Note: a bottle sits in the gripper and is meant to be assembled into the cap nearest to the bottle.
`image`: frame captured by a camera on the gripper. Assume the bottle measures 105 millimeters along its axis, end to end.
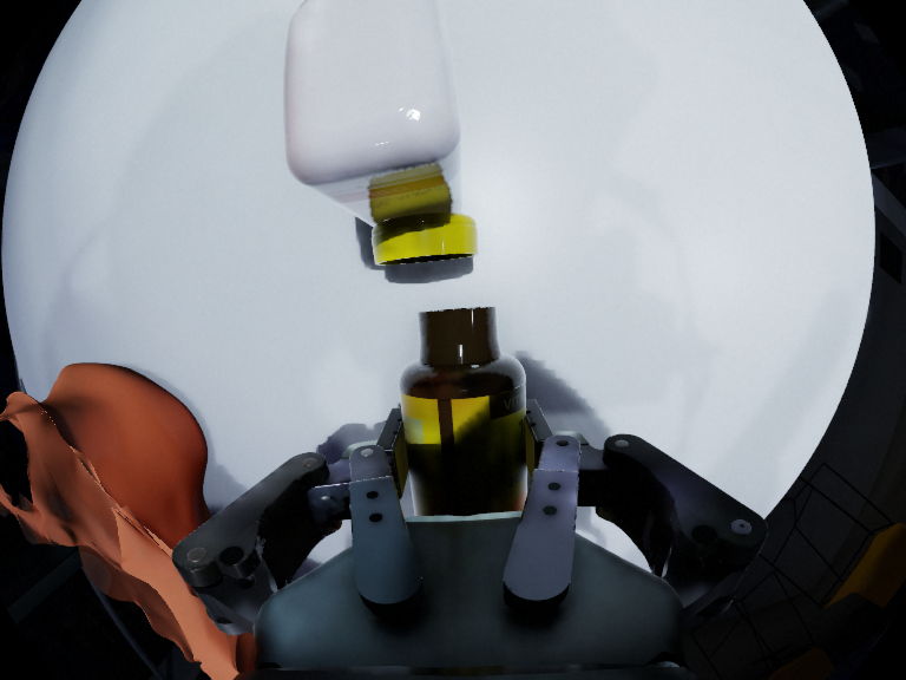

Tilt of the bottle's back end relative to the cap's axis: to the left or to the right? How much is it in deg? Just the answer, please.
Left, 1°
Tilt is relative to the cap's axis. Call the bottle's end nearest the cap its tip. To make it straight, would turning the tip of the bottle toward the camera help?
Yes
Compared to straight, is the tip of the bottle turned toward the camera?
No
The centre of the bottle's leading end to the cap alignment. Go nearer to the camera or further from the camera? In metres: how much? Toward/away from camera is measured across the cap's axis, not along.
Can't tell exactly from this view: somewhere between 0.0030 m nearer and 0.0240 m further. I'd look again from closer, or from another side.
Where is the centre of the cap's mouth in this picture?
[426, 259]
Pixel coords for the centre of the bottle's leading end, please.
[456, 309]
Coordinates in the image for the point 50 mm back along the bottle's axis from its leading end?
[465, 432]
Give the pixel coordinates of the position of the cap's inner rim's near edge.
[424, 256]
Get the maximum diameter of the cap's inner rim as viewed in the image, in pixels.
96 px
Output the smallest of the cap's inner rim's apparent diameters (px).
6 px
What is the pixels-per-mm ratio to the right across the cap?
2.6
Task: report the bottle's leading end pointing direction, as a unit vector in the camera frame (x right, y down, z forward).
[-0.07, -0.99, -0.10]
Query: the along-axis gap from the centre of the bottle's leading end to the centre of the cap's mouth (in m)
0.0202 m
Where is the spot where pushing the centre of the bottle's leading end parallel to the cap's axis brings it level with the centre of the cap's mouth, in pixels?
[452, 256]
